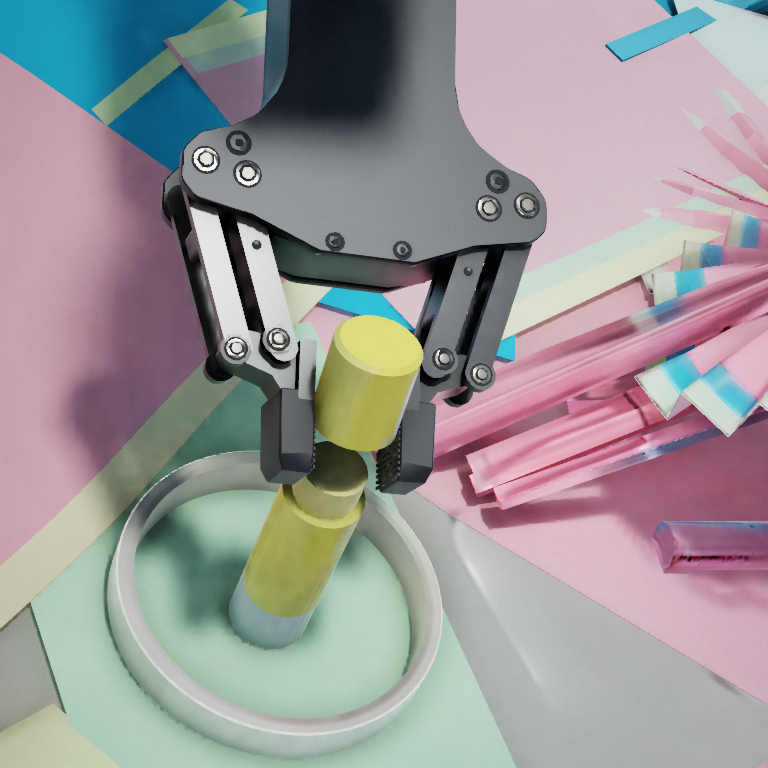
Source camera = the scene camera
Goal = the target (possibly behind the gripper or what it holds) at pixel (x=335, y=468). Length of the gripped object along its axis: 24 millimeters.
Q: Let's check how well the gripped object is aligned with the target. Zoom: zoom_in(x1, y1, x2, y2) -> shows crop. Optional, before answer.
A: zoom_in(230, 270, 500, 540)
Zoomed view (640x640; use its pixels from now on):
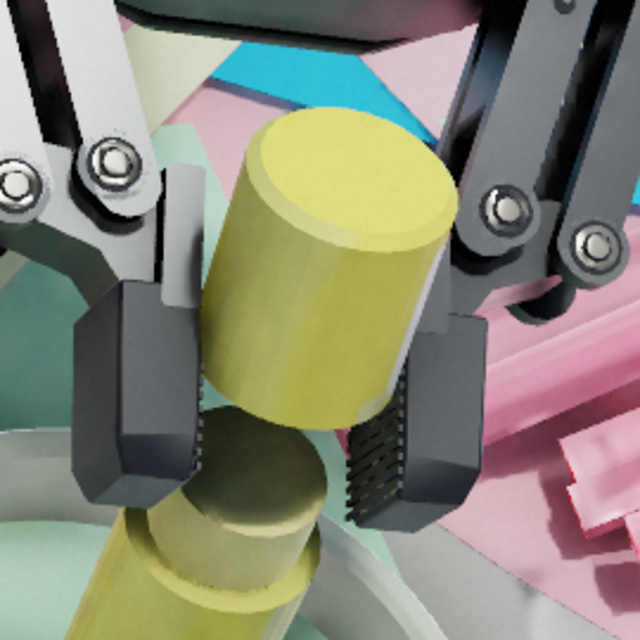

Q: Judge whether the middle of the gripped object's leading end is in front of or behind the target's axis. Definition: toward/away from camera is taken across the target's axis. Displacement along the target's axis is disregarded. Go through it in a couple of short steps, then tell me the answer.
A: Leading end at (293, 356), target at (250, 470)
Gap along the axis ≈ 15.7 mm
Pushed straight on, it lands at (249, 452)
Its miss has a component of 15.7 px away from the viewer
Scale that way ≈ 7.6 px/mm
Offset = 15.7 / 7.6 = 2.1 mm
Final answer: Behind

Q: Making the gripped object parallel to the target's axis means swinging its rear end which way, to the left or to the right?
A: Right

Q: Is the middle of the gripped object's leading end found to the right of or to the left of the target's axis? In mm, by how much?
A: Left, 0.8 mm

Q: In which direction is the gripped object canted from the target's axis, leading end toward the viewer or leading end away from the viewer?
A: Toward

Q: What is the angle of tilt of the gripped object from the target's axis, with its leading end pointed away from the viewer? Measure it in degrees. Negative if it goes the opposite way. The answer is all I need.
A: -8
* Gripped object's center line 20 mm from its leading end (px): (345, 201)
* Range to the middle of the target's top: 44.6 cm
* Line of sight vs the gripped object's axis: 51°
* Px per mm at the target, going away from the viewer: 7.6
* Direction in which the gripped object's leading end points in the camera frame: [-0.25, 0.75, 0.62]
